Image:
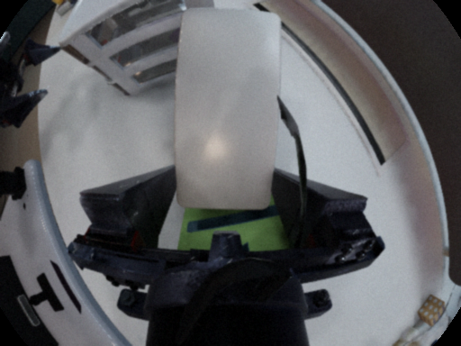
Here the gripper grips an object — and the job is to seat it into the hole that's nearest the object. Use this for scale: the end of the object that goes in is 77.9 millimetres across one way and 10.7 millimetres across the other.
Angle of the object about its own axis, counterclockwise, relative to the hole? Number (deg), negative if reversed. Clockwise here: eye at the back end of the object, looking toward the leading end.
-1

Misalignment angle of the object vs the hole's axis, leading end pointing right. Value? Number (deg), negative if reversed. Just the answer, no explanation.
-15

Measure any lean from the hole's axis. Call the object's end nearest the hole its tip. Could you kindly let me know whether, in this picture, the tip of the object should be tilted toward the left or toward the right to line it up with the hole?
The tip should be tilted toward the right.

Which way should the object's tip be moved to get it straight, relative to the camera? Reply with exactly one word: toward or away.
away

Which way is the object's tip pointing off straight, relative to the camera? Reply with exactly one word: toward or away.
toward

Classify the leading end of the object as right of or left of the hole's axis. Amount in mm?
Left, 11 mm

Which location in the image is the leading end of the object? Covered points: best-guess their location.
(223, 207)

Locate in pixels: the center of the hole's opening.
(239, 218)

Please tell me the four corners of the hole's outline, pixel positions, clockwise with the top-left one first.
(197, 221), (280, 204), (284, 212), (196, 230)

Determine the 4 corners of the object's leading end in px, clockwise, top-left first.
(183, 203), (263, 205), (266, 210), (180, 208)

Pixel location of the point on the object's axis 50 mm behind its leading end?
(225, 148)

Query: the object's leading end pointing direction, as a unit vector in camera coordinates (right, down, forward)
[-0.04, 0.95, 0.29]

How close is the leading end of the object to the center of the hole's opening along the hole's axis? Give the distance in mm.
16 mm

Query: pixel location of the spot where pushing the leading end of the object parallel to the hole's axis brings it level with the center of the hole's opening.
(227, 221)

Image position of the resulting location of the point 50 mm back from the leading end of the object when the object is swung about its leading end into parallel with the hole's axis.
(208, 153)
